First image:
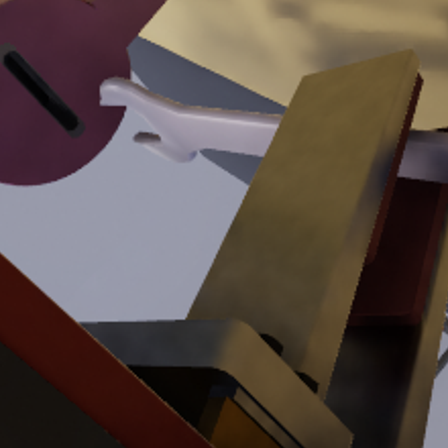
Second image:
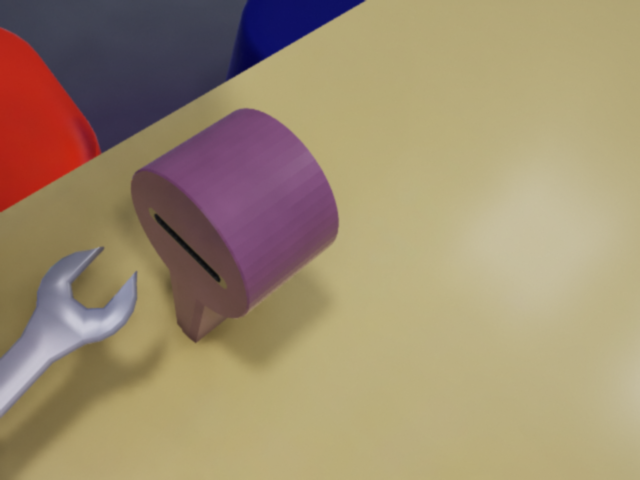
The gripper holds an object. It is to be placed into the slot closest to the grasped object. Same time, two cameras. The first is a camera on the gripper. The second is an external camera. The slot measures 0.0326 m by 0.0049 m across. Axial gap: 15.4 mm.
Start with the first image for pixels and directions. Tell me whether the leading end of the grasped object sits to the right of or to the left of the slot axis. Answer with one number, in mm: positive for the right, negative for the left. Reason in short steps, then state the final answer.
Leading end at (118, 117), slot at (42, 92)
Gap along the axis ≈ 15.4 mm
Pushed straight in, it lands at (95, 101)
Its miss has a component of 53.0 px to the right
Scale that way ≈ 3.21 px/mm
Offset = 53.0 / 3.21 = 16.5 mm
=> +16.5

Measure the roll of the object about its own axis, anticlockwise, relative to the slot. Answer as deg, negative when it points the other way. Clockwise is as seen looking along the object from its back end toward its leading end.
-1

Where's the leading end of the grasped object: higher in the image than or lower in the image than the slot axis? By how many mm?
6.0 mm lower

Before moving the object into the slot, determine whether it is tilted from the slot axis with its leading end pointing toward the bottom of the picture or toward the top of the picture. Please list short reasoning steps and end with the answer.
Leading end at (118, 117)
50 mm back along its center line: (224, 131)
If it were straight, that would be at (214, 182)
The difference has a component of 45.7 px toward the top of the picture
At about 3.92 px/mm, that's 45.7 / 3.92 = 11.7 mm
Its back end leans asin(11.7 / 50) = 14° that way, so its leading end points toward the bottom of the picture
=> Down
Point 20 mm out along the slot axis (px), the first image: (70, 113)
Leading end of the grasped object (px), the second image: (121, 259)
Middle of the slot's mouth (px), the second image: (186, 247)
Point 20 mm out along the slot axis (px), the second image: (136, 282)
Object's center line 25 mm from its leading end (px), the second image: (67, 316)
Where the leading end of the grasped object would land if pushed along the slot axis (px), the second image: (158, 234)
